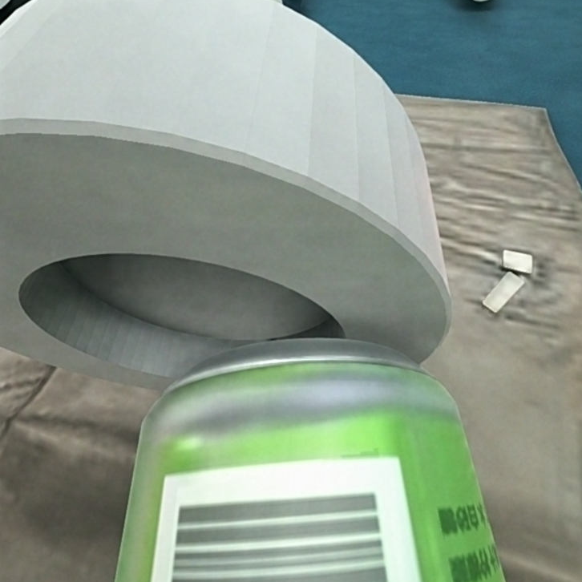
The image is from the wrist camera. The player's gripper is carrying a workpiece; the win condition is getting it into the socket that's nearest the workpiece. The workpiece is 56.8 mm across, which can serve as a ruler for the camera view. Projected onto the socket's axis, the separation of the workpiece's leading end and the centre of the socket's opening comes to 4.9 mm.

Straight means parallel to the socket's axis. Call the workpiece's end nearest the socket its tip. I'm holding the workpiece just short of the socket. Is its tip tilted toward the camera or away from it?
Away from the camera.
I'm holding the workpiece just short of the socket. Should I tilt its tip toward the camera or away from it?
Toward the camera.
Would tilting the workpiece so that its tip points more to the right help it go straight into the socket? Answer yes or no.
yes
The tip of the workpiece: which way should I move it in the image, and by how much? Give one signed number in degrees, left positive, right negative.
-6°
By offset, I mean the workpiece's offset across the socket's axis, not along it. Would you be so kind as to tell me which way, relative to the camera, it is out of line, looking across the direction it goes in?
Away from the camera
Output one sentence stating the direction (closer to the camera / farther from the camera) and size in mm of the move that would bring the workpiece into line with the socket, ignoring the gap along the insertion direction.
Move it 3.3 mm closer to the camera.
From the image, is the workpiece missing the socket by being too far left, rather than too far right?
No
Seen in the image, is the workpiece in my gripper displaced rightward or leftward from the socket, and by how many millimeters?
Rightward, 21.2 mm
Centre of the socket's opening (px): (197, 342)
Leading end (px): (299, 381)
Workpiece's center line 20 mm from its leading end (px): (305, 493)
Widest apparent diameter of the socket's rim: 331 px
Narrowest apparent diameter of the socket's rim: 119 px
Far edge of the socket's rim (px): (207, 382)
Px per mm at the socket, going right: 5.2
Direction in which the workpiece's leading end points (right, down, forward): [-0.06, -0.86, 0.51]
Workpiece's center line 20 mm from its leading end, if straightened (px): (293, 493)
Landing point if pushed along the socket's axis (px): (301, 358)
